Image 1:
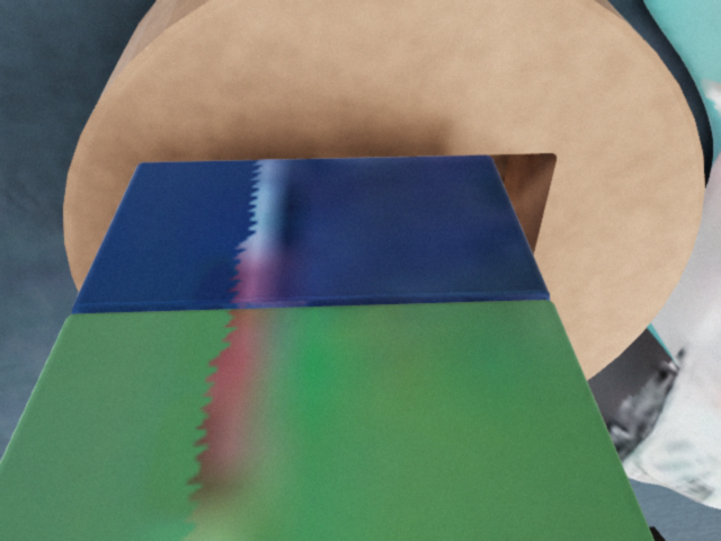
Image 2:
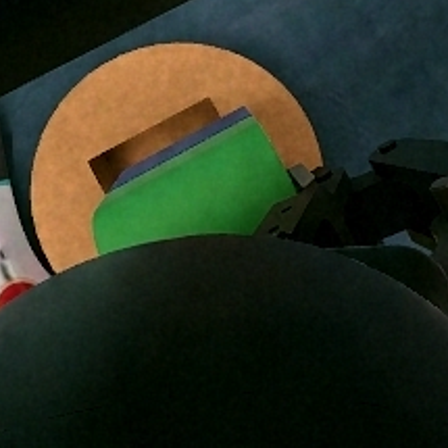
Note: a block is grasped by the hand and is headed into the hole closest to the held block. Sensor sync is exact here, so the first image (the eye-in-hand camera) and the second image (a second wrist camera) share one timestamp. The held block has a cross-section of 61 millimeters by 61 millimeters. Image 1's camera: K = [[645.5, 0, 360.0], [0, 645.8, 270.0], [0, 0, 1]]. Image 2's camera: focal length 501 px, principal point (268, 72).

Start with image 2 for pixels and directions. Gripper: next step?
Tilt the block's tail end 2° to the left and 3° toward the top of the picture, pivoting on its leading end. Move the block 17.1 mm to the left and 1.3 mm toward the top of the picture. Then push it straight in.
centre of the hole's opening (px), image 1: (387, 280)
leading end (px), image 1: (322, 291)
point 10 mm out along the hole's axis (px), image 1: (391, 312)
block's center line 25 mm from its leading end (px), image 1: (322, 386)
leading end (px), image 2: (216, 195)
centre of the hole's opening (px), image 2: (180, 188)
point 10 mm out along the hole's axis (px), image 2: (178, 192)
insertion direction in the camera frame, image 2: [-0.08, 0.02, 1.00]
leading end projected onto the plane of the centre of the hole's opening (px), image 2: (217, 190)
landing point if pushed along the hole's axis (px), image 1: (322, 251)
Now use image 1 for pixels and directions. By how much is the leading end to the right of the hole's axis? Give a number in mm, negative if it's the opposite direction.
-13.9
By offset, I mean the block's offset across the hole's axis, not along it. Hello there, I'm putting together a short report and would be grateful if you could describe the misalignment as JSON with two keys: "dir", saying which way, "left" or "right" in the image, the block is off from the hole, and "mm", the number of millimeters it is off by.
{"dir": "left", "mm": 13.9}
